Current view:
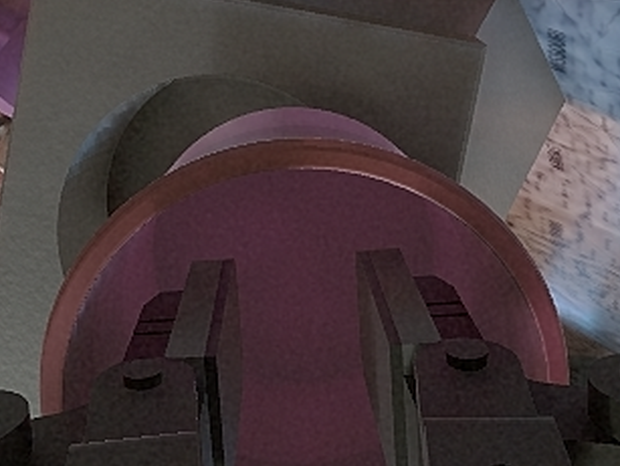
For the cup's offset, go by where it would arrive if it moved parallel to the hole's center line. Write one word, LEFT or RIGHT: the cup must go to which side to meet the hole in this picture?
LEFT

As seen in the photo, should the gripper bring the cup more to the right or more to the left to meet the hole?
It should bring it more to the left.

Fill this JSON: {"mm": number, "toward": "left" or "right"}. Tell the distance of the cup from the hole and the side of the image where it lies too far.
{"mm": 16.9, "toward": "right"}

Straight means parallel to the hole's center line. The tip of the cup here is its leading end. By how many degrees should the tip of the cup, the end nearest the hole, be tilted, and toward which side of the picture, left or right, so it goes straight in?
8.9° to the right

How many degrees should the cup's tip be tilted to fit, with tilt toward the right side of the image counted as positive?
8.9°

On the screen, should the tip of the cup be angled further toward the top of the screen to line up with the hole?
No

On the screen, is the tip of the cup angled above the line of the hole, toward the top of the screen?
Yes
